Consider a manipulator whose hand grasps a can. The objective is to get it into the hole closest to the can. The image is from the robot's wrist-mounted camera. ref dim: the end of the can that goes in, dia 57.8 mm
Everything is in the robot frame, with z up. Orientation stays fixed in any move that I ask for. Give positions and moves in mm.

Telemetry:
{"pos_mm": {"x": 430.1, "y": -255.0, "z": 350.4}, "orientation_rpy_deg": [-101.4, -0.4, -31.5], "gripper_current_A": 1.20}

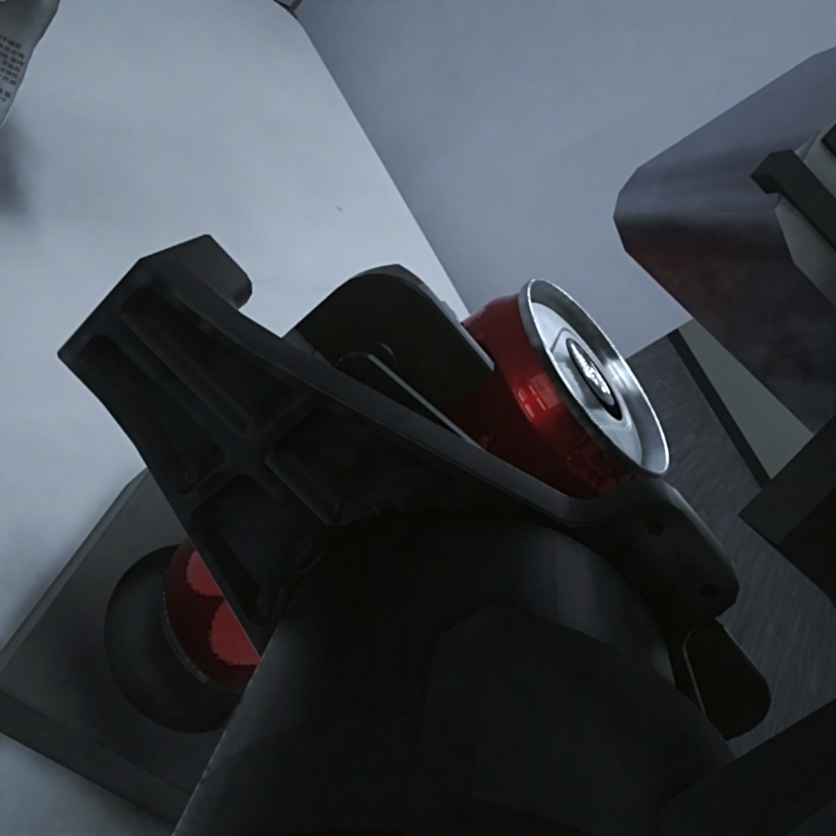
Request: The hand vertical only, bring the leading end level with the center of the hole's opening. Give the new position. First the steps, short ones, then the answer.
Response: Now at {"x": 430.1, "y": -255.0, "z": 350.4}
Move by {"x": 0.0, "y": 0.0, "z": -5.0}
x: 430.1 + 0.0 = 430.1
y: -255.0 + 0.0 = -255.0
z: 350.4 - 5.0 = 345.4
Answer: {"x": 430.1, "y": -255.0, "z": 345.4}
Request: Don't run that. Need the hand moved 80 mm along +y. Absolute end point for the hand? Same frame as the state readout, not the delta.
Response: {"x": 430.1, "y": -175.0, "z": 350.4}
